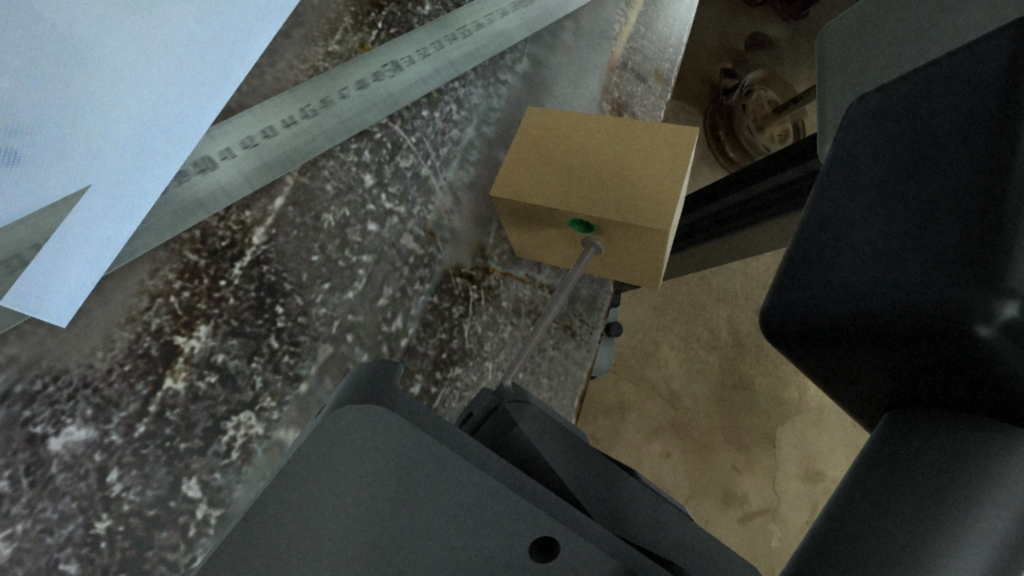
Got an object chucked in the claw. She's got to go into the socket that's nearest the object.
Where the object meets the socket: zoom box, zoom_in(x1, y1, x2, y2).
zoom_in(550, 190, 690, 330)
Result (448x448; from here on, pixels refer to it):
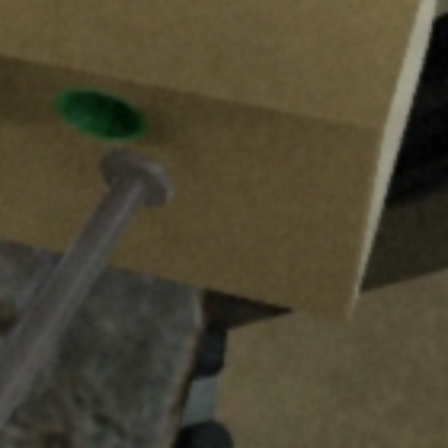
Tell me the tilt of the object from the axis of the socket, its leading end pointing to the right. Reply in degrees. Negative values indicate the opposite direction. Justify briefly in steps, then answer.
Leading end at (143,167)
30 mm back along its center line: (21,359)
If it were straight, that would be at (68,383)
The difference has a component of 52.6 px to the left
At about 8.54 px/mm, that's 52.6 / 8.54 = 6.2 mm
Its tail end leans asin(6.2 / 30) = 12° that way, so its leading end points to the right
Answer: 12
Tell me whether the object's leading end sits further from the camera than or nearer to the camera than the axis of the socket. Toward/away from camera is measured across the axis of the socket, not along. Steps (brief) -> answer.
Leading end at (143,167), socket at (101,115)
Gap along the axis ≈ 7.0 mm
Pushed straight in, it lands at (159,120)
Its miss has a component of 13.0 px nearer to the camera
Scale that way ≈ 3.87 px/mm
Offset = 13.0 / 3.87 = 3.4 mm
Answer: nearer
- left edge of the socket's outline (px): (61,102)
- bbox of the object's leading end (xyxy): [109, 142, 177, 192]
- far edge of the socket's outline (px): (95,134)
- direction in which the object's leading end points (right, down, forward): [0.53, -0.79, 0.31]
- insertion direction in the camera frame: [0.35, -0.88, 0.32]
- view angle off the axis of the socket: 61 degrees
